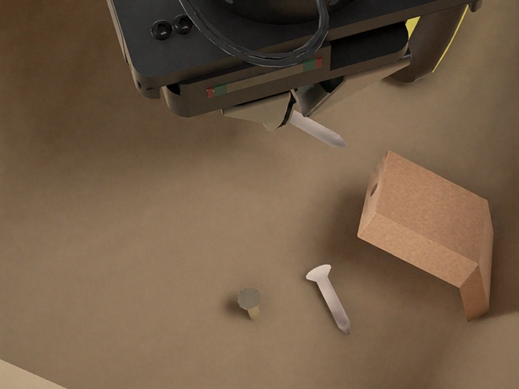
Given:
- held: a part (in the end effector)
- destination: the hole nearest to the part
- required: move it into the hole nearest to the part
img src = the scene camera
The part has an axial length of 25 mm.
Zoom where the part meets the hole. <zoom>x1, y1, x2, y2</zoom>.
<zoom>260, 70, 430, 240</zoom>
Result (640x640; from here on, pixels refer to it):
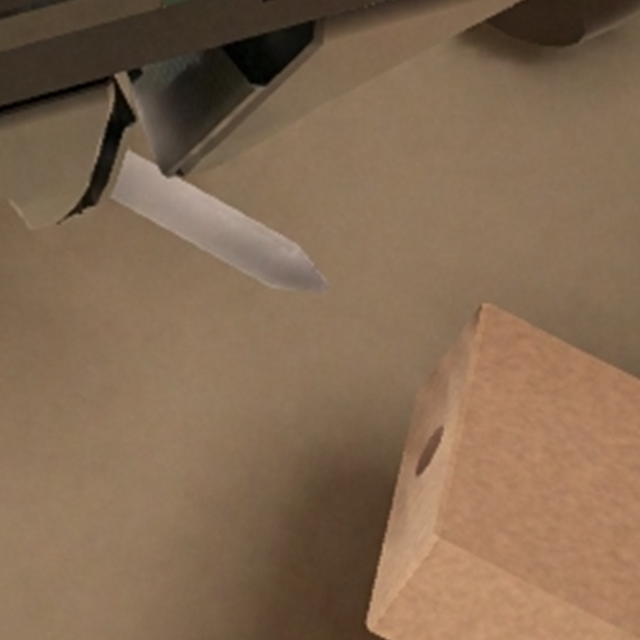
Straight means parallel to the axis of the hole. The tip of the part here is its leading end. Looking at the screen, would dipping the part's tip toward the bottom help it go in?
No
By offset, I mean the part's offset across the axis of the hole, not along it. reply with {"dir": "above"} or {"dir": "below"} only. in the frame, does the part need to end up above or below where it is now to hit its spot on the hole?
{"dir": "below"}
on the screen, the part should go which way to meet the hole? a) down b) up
a
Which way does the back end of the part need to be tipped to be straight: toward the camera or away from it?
The back end needs to be tipped toward the camera.
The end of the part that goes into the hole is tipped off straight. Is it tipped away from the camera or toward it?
toward
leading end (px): (328, 290)
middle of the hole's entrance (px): (429, 450)
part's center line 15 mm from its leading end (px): (176, 205)
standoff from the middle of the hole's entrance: 14.2 mm
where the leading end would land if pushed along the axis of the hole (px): (471, 363)
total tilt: 14 deg
